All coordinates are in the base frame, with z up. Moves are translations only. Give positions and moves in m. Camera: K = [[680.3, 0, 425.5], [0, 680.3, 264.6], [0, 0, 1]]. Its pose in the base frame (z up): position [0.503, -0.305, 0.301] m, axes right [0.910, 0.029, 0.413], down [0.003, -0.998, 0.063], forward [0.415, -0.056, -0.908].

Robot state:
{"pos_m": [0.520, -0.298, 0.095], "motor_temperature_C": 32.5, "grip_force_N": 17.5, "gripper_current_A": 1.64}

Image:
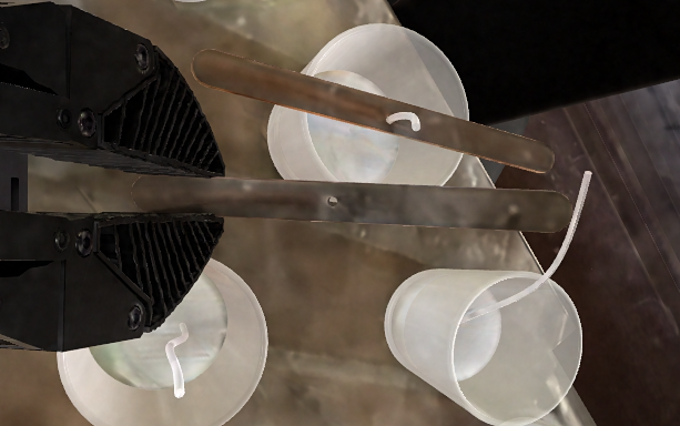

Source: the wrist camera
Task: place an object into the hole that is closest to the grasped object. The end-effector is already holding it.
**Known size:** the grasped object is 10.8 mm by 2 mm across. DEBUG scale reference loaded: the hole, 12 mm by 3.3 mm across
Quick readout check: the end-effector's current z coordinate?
0.095
